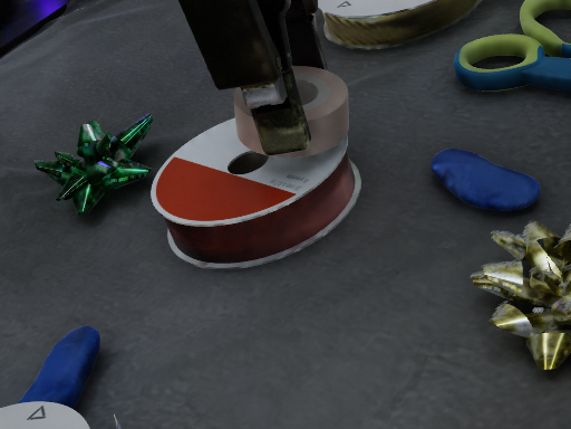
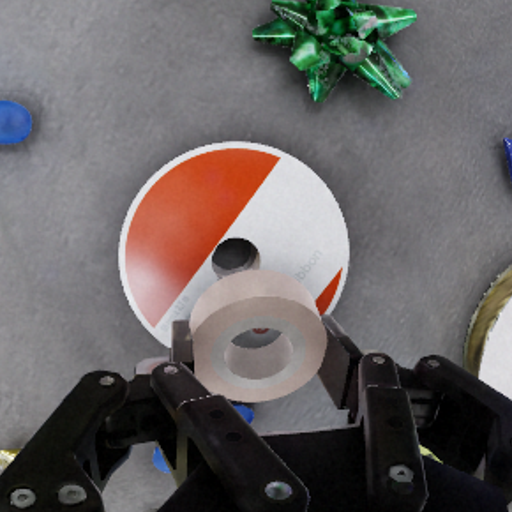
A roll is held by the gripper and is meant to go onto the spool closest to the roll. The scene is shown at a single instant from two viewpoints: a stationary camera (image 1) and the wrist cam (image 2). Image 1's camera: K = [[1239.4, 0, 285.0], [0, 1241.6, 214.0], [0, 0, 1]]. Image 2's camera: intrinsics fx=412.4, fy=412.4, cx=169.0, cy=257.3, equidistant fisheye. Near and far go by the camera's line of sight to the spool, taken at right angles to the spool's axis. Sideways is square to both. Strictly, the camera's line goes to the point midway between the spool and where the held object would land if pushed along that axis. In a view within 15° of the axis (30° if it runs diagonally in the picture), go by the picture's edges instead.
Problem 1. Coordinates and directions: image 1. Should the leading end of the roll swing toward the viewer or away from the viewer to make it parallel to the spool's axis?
toward
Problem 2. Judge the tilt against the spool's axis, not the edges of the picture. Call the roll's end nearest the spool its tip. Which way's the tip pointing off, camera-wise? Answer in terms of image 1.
Away from the camera.
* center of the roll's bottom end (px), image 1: [292, 128]
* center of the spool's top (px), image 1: [247, 161]
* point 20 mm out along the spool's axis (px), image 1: [234, 126]
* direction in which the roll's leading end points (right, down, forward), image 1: [0.06, 0.82, 0.58]
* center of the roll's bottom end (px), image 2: [254, 324]
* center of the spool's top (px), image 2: [236, 261]
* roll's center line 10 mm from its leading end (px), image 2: [256, 339]
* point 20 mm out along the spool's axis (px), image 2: [240, 274]
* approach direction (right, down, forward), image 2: [0.07, -0.23, 0.97]
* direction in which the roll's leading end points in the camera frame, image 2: [0.07, -0.47, 0.88]
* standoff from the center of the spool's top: 9 mm
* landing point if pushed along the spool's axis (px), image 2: [251, 316]
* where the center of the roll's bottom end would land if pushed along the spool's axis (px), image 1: [298, 144]
